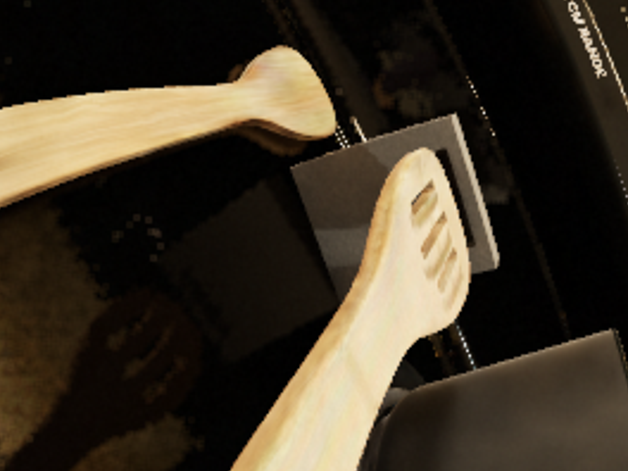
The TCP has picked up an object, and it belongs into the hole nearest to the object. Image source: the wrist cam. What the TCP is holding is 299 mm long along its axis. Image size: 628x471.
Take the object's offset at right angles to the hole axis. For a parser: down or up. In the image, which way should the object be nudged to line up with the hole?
down

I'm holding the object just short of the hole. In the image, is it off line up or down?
up

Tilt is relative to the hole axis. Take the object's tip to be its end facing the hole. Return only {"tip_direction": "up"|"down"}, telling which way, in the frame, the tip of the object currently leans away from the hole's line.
{"tip_direction": "up"}
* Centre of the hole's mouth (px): (451, 200)

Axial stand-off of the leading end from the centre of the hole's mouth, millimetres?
Hard to tell when looking along the axis: roughly 1 to 29 mm. A look from the side would help.
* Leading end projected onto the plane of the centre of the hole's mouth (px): (453, 195)
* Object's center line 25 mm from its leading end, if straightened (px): (440, 215)
